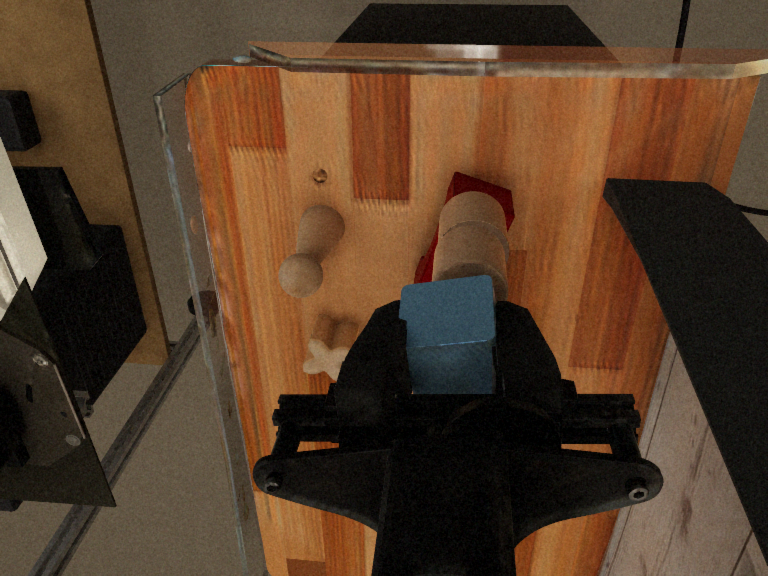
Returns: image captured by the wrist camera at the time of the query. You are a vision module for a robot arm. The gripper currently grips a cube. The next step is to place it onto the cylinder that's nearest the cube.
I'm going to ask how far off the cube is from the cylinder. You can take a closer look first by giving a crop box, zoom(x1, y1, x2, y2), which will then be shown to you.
zoom(330, 170, 570, 410)
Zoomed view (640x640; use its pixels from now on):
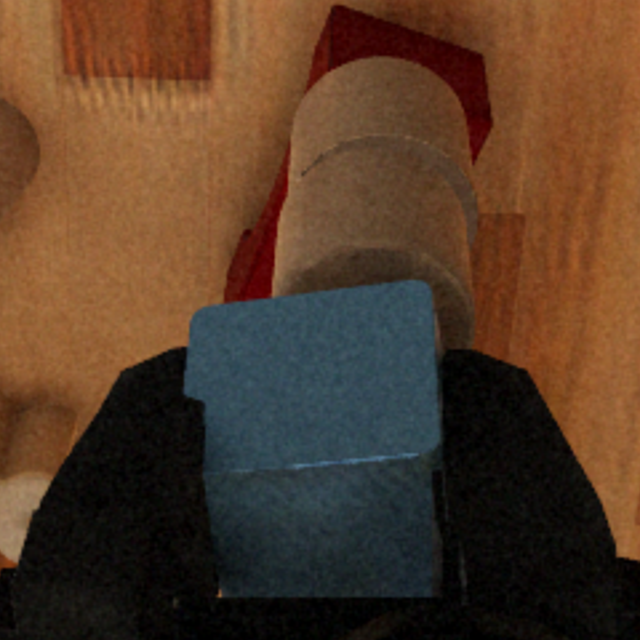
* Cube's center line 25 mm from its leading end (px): [328, 522]
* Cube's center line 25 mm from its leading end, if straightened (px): [325, 491]
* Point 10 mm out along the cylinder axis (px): [372, 373]
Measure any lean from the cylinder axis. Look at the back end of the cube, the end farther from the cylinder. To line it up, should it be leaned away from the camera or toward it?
Toward it
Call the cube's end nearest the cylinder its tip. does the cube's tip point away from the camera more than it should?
no
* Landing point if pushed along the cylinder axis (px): [331, 304]
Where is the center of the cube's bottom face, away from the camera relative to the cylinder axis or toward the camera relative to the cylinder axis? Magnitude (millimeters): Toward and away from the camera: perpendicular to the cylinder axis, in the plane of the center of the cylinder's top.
Toward, 4.6 mm
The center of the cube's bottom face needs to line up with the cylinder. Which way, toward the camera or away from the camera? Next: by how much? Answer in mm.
Away, 4.6 mm
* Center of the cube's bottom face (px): [329, 373]
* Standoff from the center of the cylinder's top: 17.1 mm
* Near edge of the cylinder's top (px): [373, 244]
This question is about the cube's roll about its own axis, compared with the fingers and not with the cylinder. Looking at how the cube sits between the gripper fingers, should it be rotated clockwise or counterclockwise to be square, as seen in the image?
Clockwise
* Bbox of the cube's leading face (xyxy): [192, 276, 458, 459]
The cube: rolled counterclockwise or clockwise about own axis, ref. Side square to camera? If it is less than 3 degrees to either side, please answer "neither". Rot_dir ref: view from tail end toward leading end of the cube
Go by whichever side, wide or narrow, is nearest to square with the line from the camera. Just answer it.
Counterclockwise
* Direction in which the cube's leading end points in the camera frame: [0.08, -0.68, 0.72]
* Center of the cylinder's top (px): [371, 333]
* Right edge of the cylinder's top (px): [475, 335]
